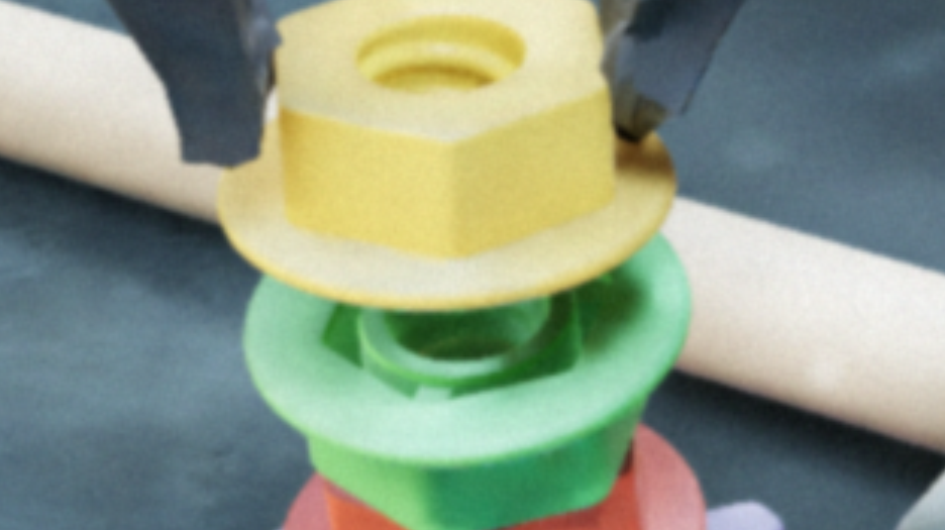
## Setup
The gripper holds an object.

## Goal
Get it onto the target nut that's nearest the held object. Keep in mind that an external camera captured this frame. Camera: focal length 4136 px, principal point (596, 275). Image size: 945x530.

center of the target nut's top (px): (466, 305)
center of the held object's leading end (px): (447, 198)
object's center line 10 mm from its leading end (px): (441, 80)
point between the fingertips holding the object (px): (445, 145)
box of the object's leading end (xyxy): [219, 90, 676, 316]
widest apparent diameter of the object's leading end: 457 px
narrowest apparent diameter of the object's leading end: 225 px
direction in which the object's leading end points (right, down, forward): [0.03, 0.86, 0.51]
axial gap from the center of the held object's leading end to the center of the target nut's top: 10.8 mm
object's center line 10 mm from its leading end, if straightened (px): (433, 90)
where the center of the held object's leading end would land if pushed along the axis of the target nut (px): (462, 308)
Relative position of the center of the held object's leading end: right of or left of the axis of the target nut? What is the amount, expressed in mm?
left, 0.3 mm
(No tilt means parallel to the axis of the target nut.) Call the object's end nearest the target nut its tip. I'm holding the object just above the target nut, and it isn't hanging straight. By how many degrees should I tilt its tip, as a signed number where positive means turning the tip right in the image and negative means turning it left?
4°
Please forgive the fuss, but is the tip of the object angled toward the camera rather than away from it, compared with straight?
Yes
